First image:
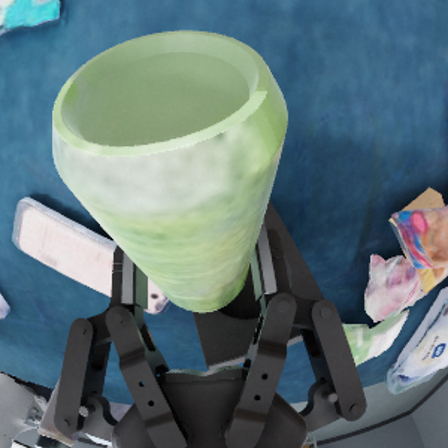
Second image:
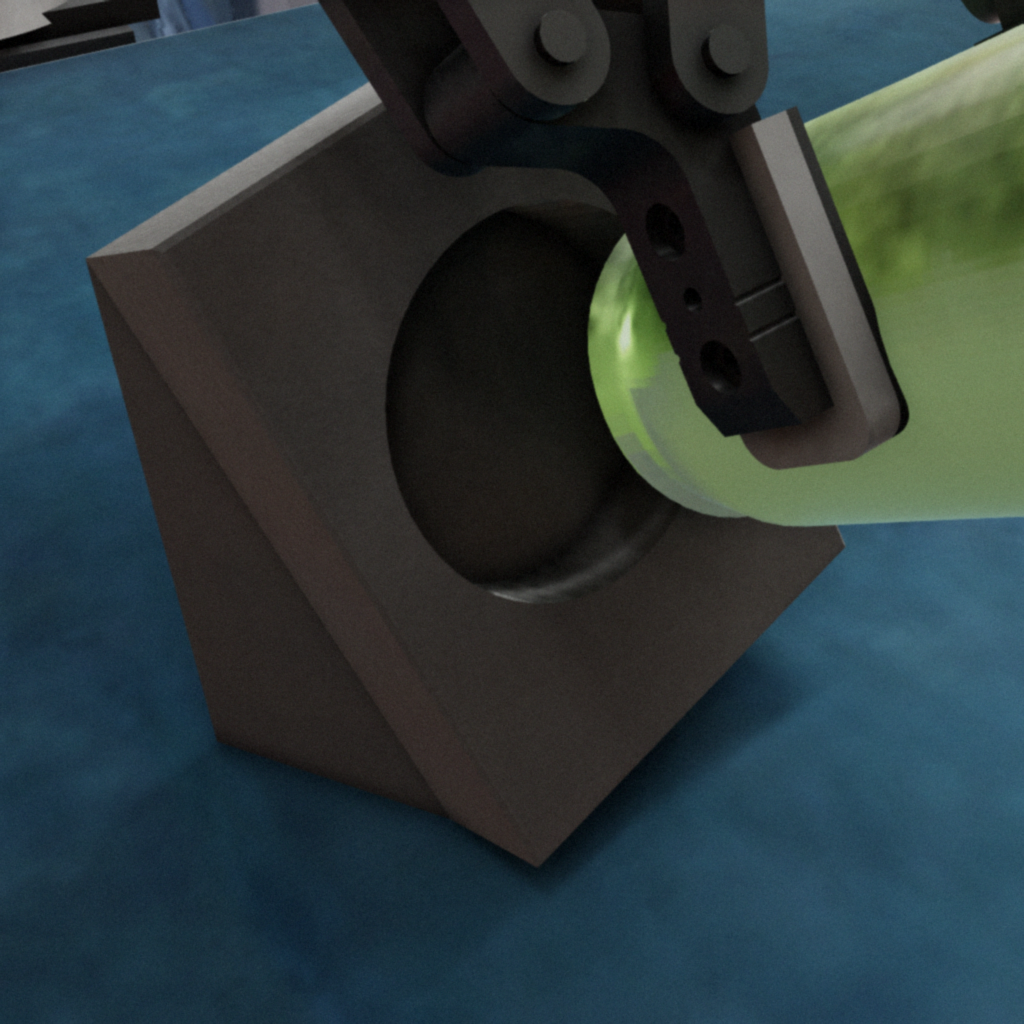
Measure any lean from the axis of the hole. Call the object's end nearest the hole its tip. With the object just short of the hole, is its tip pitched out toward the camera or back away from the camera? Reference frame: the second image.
Back away from the camera
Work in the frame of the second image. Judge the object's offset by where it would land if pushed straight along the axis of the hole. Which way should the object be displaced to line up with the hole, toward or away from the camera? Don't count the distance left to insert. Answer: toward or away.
toward
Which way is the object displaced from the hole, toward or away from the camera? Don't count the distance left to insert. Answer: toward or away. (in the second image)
away
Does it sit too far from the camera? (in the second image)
Yes.
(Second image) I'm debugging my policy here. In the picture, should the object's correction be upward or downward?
Downward
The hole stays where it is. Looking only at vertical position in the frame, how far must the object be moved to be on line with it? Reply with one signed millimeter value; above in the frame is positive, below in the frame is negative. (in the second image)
-9 mm
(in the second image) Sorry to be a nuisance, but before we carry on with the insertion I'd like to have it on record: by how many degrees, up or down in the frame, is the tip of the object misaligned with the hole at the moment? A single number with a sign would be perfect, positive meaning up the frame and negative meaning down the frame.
-8°
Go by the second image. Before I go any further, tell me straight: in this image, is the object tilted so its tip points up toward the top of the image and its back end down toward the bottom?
No
